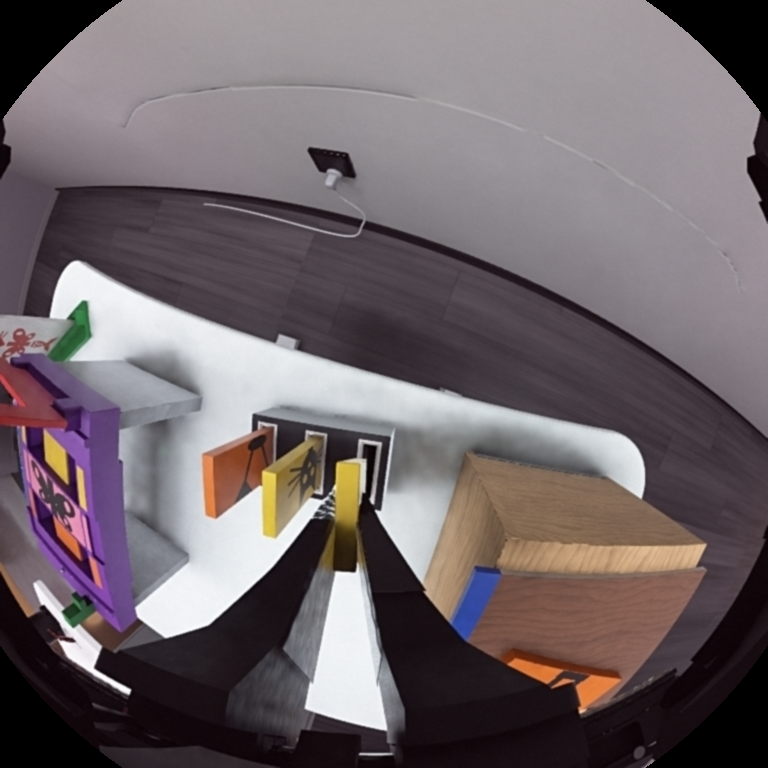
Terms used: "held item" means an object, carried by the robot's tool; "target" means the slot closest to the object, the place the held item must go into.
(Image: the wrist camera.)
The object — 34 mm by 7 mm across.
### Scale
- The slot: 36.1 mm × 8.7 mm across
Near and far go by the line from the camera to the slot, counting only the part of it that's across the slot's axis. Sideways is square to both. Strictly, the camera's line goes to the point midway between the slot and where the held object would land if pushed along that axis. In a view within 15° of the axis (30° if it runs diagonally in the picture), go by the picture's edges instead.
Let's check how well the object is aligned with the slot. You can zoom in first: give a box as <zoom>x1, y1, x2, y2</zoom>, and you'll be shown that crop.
<zoom>200, 360, 460, 620</zoom>
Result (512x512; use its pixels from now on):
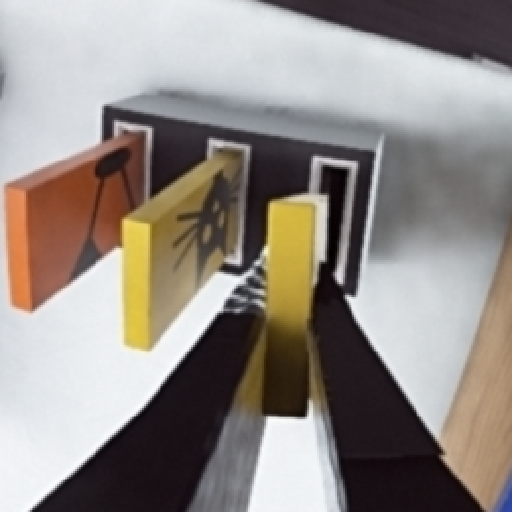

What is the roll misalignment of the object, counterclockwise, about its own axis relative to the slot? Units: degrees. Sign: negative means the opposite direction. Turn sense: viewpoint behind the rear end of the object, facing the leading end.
5.2

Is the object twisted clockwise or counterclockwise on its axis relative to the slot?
counterclockwise

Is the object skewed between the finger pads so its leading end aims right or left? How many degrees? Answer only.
0.0°

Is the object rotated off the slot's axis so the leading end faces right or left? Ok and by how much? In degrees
left, 0.4°

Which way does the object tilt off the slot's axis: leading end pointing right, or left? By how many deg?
left, 0.4°

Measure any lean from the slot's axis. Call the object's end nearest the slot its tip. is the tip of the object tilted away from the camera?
yes

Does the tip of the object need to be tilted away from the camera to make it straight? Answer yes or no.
no

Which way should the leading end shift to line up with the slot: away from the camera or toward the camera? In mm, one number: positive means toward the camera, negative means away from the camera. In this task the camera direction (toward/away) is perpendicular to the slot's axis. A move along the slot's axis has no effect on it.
4.3
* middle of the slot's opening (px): [328, 222]
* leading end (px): [313, 251]
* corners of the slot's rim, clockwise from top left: [318, 162], [351, 167], [338, 278], [305, 272]
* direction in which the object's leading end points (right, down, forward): [-0.03, 0.22, 0.98]
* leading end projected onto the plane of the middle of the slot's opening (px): [322, 233]
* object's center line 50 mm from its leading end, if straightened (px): [272, 335]
